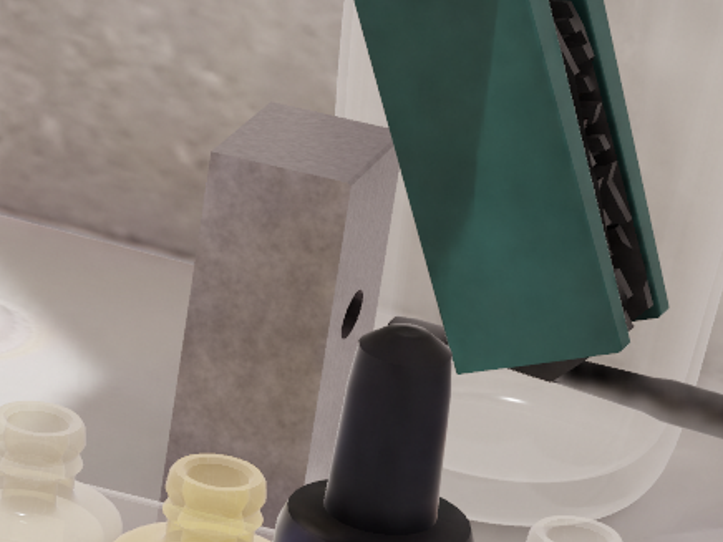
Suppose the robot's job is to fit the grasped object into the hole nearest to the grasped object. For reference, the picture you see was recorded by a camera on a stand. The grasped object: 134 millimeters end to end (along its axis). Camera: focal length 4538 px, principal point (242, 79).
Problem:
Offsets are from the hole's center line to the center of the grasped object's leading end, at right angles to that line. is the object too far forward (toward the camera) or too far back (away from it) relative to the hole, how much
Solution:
too far forward, 4.7 mm
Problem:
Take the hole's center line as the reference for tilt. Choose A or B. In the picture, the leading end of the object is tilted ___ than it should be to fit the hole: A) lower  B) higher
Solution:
B
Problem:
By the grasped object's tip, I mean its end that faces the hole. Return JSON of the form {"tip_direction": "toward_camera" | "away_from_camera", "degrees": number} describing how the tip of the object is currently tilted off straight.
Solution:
{"tip_direction": "away_from_camera", "degrees": 6}
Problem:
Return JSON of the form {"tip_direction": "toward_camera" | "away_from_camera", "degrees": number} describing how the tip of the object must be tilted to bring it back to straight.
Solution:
{"tip_direction": "toward_camera", "degrees": 6}
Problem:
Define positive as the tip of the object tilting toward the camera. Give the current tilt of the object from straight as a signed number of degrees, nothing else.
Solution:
-6
